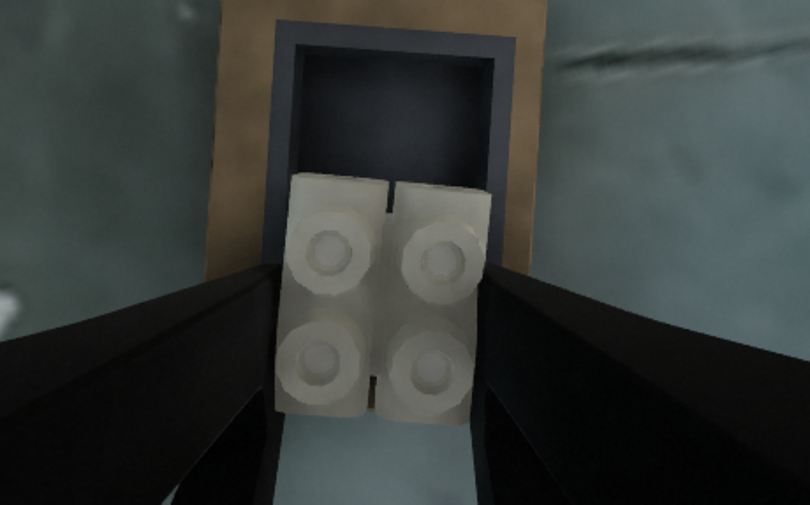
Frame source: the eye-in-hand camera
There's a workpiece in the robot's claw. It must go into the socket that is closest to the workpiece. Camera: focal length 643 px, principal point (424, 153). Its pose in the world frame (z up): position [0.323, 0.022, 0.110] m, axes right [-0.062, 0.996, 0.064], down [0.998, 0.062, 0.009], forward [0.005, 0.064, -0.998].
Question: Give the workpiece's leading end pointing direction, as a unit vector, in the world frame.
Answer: [0.00, 0.01, -1.00]
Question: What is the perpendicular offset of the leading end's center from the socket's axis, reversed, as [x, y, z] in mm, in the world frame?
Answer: [-13.9, 0.0, 0.0]
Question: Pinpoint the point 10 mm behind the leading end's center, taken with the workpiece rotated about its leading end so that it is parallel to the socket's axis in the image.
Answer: (382, 301)
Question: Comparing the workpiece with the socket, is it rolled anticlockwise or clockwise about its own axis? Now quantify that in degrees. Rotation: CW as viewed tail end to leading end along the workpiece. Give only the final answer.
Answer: Clockwise, 2 degrees
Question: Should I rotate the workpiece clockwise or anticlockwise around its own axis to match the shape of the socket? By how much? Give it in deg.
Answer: Anticlockwise, 2 degrees
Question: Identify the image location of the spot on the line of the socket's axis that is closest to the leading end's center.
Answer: (389, 162)
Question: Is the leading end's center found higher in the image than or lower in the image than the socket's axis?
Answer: Lower
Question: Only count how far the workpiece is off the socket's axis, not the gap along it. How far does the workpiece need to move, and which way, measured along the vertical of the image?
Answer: 14 mm toward the top
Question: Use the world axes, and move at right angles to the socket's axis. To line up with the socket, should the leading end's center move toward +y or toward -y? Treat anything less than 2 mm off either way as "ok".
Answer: ok
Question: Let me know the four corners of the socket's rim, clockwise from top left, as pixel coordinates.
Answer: (295, 43), (494, 58), (480, 277), (281, 267)
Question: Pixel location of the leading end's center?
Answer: (382, 281)
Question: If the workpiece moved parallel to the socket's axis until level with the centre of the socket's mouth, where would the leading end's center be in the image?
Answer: (382, 275)
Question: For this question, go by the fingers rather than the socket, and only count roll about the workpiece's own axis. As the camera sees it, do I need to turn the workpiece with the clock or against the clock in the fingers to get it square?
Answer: against
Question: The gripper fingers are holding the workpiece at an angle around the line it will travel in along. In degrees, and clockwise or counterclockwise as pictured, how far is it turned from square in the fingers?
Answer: 5 degrees, clockwise
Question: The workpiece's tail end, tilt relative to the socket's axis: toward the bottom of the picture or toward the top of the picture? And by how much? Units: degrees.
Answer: 0 degrees
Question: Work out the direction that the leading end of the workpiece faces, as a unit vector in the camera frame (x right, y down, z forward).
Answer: [-0.05, -0.01, 1.00]
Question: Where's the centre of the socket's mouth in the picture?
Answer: (389, 162)
